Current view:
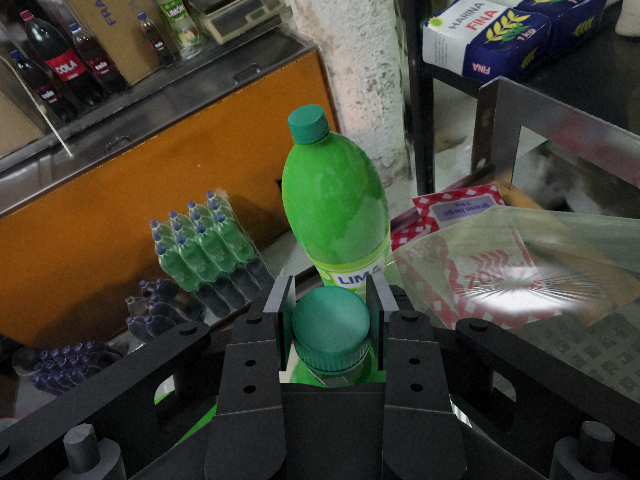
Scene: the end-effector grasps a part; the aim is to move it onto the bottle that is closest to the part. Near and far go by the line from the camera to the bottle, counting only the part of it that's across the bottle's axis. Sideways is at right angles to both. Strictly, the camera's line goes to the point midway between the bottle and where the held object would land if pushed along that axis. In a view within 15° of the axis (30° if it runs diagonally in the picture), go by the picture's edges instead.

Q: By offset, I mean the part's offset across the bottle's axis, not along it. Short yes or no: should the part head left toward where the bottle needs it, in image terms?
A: Yes
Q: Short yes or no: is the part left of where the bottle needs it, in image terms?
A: No
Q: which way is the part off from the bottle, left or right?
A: right
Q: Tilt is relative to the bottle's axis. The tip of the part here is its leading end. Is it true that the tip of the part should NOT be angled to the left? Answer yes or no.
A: yes
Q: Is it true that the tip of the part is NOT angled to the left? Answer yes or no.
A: no
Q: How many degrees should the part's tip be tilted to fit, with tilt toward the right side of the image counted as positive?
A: 12°
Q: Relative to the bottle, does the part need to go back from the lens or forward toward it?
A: Back from the lens, 4.4 mm.
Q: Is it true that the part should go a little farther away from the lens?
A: Yes
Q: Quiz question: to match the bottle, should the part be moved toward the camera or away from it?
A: Away from it
